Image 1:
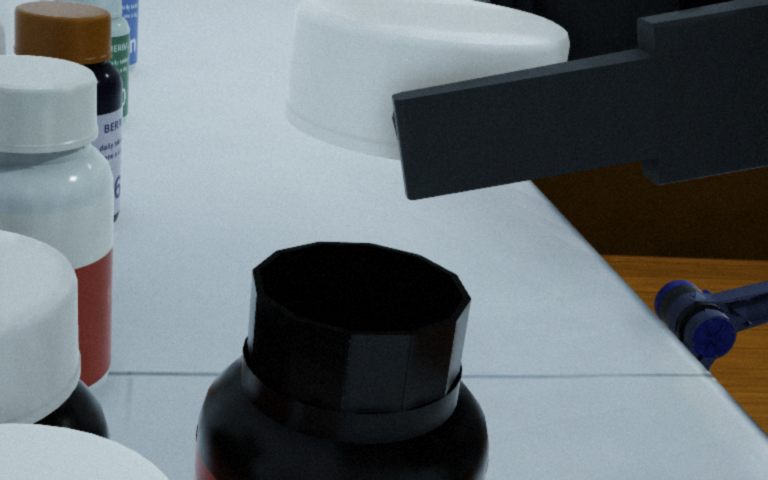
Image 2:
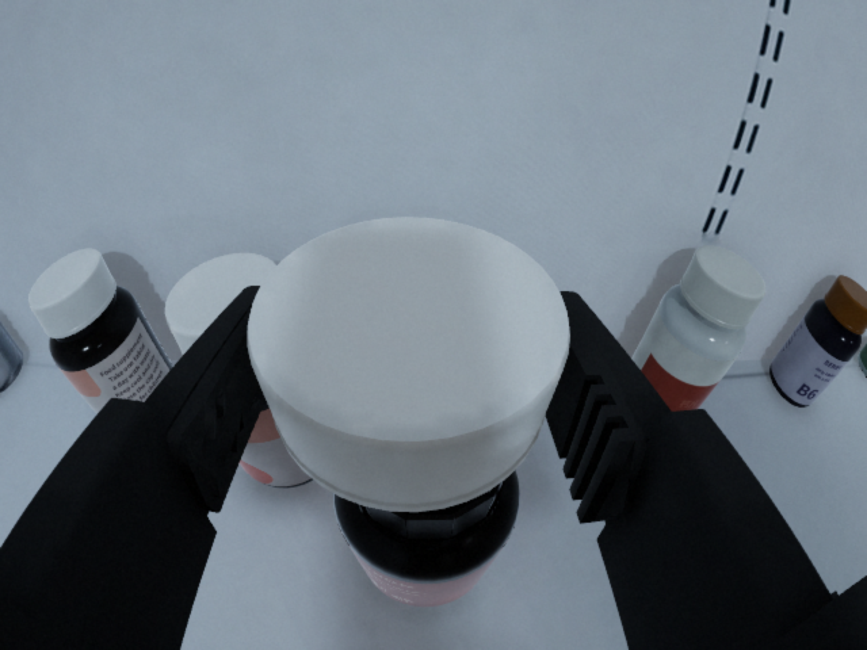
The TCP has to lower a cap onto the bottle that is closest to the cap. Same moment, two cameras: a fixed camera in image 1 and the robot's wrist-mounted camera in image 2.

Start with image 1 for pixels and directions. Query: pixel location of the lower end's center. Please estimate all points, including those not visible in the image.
(420, 123)
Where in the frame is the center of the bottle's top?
(361, 284)
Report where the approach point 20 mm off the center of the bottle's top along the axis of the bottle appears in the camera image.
(372, 185)
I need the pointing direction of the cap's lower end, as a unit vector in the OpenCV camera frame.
[-0.11, 0.93, 0.36]
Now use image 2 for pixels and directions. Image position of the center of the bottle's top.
(428, 442)
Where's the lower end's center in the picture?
(408, 380)
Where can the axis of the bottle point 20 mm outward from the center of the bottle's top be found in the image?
(430, 395)
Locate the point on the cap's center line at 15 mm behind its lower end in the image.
(408, 317)
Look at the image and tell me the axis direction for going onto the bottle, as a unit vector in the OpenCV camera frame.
[-0.03, 0.71, 0.70]
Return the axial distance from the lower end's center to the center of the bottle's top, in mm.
33.5 mm
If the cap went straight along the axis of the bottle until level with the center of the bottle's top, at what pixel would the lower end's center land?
(411, 464)
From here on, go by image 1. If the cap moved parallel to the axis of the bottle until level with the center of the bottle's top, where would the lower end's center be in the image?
(397, 294)
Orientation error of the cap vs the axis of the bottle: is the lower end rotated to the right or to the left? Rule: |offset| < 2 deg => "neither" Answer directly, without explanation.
neither
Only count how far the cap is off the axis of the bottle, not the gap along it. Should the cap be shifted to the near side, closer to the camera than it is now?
No
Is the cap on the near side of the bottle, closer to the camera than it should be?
Yes
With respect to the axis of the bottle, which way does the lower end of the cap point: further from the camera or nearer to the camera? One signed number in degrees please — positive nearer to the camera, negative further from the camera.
+0.7
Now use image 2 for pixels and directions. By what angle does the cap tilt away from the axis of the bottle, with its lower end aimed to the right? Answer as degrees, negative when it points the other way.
-0.8
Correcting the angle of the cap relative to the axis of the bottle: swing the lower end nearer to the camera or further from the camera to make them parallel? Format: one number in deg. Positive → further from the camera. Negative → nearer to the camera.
+0.2
